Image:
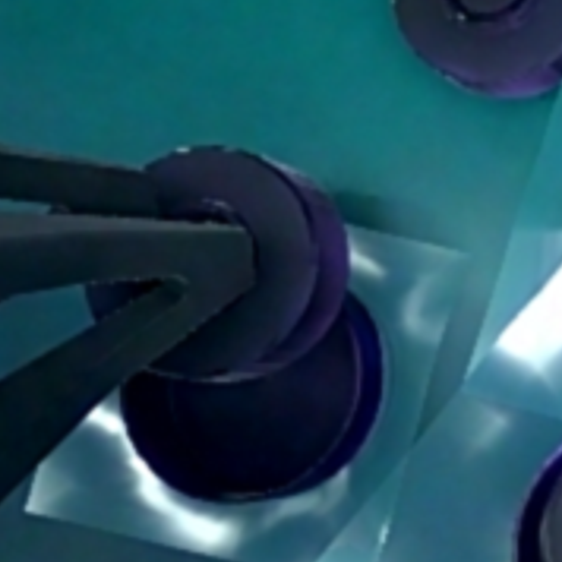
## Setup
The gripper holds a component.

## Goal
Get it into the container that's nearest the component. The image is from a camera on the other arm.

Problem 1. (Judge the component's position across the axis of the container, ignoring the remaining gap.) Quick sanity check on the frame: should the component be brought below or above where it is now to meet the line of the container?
Below
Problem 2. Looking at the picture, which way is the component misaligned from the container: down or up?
Up
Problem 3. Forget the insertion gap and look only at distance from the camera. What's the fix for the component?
Move it away from the camera.
